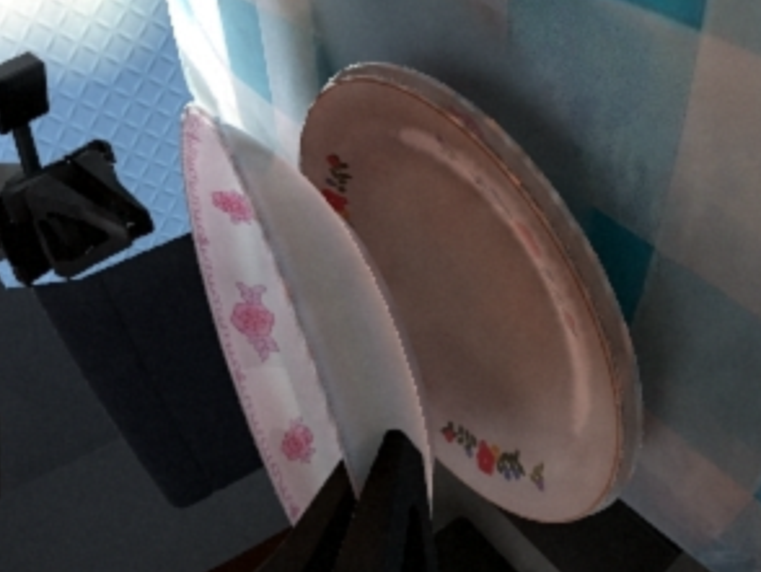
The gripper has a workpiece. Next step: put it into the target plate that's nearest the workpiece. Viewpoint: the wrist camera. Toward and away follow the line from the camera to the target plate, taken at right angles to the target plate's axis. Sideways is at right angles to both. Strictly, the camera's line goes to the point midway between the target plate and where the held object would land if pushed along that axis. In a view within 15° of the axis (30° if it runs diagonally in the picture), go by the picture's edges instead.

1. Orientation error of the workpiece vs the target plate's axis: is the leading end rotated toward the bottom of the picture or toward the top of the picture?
Down
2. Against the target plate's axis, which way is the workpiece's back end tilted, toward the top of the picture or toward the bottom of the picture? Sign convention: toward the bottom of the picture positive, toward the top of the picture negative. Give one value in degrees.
-10
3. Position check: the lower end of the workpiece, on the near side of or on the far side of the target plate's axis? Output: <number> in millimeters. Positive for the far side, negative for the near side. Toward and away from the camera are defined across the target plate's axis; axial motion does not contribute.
1
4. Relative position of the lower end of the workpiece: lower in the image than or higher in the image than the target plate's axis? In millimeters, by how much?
1 mm higher
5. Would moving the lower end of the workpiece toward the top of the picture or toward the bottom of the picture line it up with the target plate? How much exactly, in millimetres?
1 mm down
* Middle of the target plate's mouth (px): [427, 314]
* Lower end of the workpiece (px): [357, 352]
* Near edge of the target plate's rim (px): [548, 242]
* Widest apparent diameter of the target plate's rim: 469 px
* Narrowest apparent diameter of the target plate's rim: 209 px
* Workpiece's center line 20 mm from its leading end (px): [300, 371]
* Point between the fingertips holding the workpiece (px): [392, 439]
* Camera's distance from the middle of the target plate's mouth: 22.0 cm
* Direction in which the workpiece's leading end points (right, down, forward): [0.89, -0.25, 0.38]
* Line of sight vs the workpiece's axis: 74°
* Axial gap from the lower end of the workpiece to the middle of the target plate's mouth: 28 mm
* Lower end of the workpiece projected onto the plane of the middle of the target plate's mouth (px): [425, 313]
